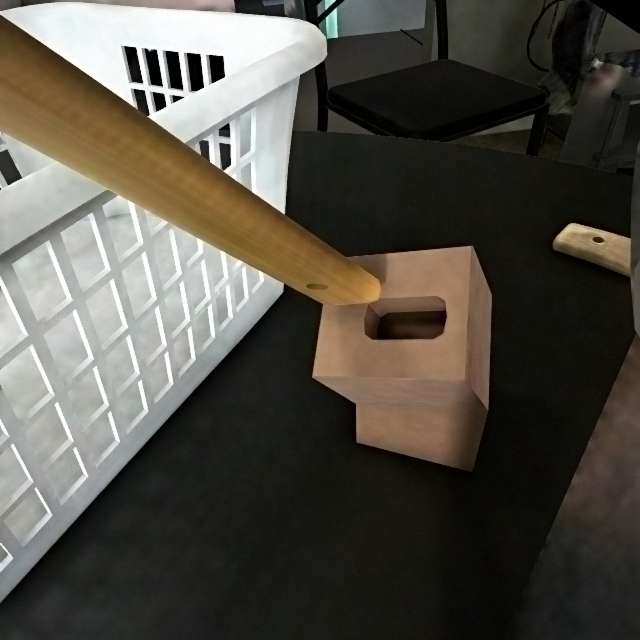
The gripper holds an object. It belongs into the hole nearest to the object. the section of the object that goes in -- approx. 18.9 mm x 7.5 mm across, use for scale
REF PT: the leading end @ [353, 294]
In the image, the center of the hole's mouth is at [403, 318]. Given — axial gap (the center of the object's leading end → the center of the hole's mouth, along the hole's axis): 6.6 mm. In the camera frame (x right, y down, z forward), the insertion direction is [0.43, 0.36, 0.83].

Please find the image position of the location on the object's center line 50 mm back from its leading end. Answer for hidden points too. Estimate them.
[246, 227]

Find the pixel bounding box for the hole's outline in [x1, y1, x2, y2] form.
[364, 295, 446, 339]

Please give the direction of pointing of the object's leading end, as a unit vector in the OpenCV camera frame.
[0.50, 0.24, 0.83]

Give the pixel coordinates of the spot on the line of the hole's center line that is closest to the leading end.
[396, 309]

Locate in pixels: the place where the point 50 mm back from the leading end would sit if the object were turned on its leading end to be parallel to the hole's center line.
[262, 198]

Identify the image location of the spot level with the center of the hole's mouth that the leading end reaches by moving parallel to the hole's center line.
[361, 303]

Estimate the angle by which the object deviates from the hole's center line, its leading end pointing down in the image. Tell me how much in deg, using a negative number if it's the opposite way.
-6.6

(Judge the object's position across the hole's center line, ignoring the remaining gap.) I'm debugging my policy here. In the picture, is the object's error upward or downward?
Upward

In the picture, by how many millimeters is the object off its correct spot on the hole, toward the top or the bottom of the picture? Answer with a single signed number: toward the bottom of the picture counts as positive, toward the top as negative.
-7 mm

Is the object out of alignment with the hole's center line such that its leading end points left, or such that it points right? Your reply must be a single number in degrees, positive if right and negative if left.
4.7

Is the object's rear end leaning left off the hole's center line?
yes
